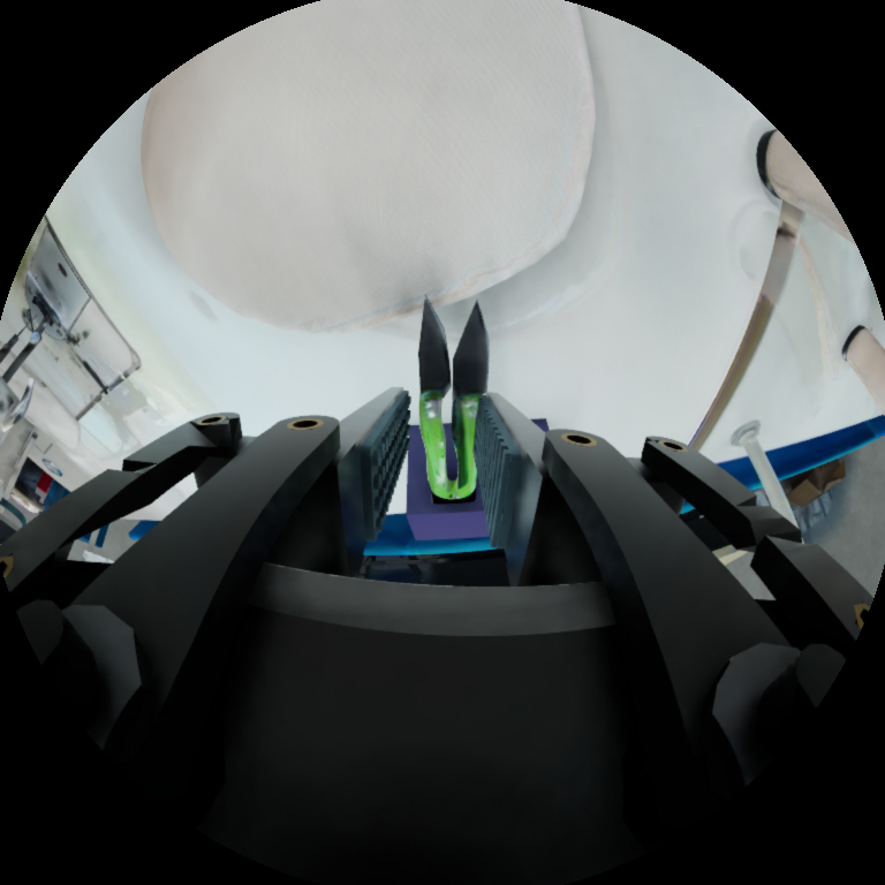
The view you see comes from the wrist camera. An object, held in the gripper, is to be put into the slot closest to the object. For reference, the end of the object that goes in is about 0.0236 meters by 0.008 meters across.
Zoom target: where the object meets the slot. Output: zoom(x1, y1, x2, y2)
zoom(380, 360, 580, 560)
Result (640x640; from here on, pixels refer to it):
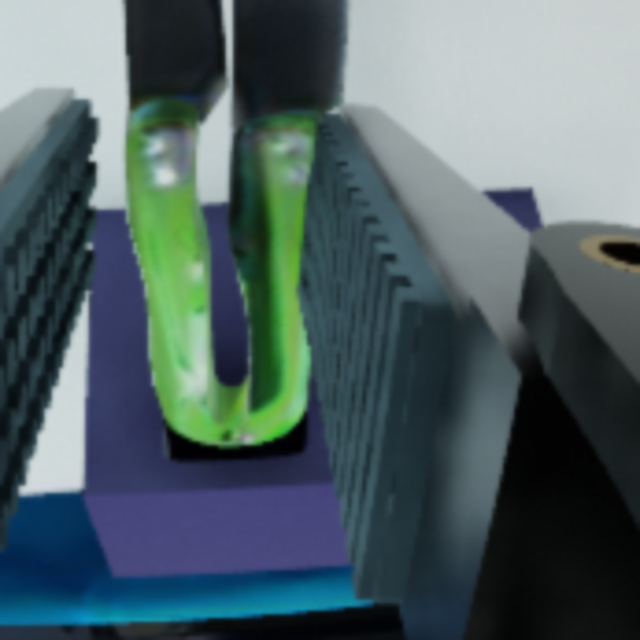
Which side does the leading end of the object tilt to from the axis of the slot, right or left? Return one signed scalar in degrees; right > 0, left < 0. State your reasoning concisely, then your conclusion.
Leading end at (235, 427)
50 mm back along its center line: (226, 223)
If it were straight, that would be at (227, 238)
The difference has a component of 0.3 px left
At about 8.27 px/mm, that's 0.3 / 8.27 = 0.0 mm
Its rear end leans asin(0.0 / 50) = 0° that way
Answer: 0
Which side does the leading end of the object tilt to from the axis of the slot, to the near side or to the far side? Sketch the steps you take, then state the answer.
Leading end at (235, 427)
50 mm back along its center line: (226, 223)
If it were straight, that would be at (227, 238)
The difference has a component of 14.4 px to the far side
At about 6.45 px/mm, that's 14.4 / 6.45 = 2.2 mm
Its rear end leans asin(2.2 / 50) = 3° that way, so its leading end points to the near side
Answer: near side
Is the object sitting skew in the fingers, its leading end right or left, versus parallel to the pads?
right
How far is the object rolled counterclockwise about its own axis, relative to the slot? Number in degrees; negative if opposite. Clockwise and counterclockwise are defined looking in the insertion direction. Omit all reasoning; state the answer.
-2
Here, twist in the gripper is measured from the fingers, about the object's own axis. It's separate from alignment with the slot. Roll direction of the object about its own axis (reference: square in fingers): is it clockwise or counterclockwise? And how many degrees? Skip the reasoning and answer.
2° counterclockwise
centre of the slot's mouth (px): (235, 436)
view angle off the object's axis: 30°
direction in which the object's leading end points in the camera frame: [0.05, 0.63, 0.78]
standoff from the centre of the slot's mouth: 3.4 mm
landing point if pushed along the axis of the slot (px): (236, 437)
